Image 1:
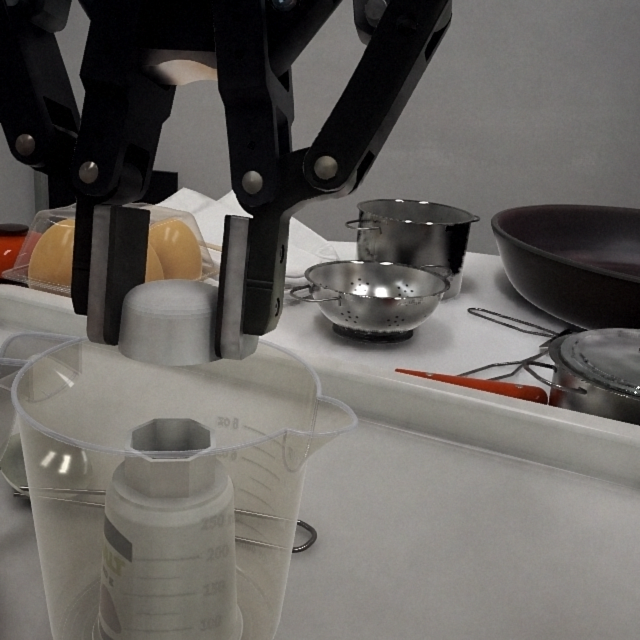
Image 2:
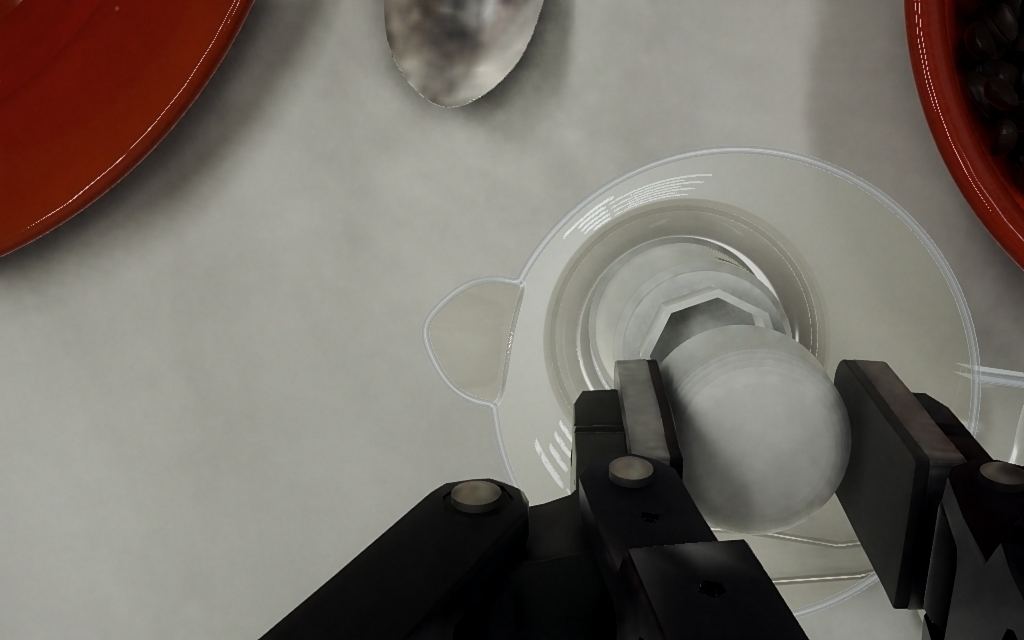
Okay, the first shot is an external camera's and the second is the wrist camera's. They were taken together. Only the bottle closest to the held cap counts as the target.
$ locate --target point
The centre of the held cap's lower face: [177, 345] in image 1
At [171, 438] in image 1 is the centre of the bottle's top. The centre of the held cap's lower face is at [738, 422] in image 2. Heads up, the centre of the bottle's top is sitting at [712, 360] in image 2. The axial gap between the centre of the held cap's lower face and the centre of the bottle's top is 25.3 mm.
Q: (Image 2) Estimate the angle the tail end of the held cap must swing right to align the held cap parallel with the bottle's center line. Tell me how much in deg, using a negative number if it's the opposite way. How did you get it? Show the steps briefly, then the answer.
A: Leading end at [738, 422]
10 mm back along its center line: [751, 437]
If it were straight, that would be at [748, 435]
The difference has a component of 2.3 px right
At about 6.62 px/mm, that's 2.3 / 6.62 = 0.3 mm
Its tail end leans asin(0.3 / 10) = 2° that way, so its leading end points left
So: -2
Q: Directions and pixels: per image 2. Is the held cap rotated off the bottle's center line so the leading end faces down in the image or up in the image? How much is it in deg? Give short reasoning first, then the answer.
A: Leading end at [738, 422]
10 mm back along its center line: [751, 437]
If it were straight, that would be at [748, 435]
The difference has a component of 2.9 px down in the image
At about 6.45 px/mm, that's 2.9 / 6.45 = 0.4 mm
Its tail end leans asin(0.4 / 10) = 2° that way, so its leading end points up in the image
So: 2° up
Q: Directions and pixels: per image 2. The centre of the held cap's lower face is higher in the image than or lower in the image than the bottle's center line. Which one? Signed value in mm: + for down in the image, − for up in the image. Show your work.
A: Leading end at [738, 422], bottle at [712, 360]
Gap along the axis ≈ 25.3 mm
Pushed straight on, it lands at [718, 397]
Its miss has a component of 37.4 px down in the image
Scale that way ≈ 5.32 px/mm
Offset = 37.4 / 5.32 = 7.0 mm
So: 7.0
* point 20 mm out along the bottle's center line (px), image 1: [172, 373]
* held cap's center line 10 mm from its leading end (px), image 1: [177, 310]
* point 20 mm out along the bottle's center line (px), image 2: [728, 375]
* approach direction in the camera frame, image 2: [0.06, -0.09, 0.99]
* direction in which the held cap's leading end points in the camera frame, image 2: [0.03, -0.13, 0.99]
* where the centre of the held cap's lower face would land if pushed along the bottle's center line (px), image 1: [176, 426]
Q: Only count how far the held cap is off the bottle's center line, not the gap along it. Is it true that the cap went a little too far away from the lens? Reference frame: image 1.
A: Yes
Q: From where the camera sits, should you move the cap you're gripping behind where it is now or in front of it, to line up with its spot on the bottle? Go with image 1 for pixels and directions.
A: In front
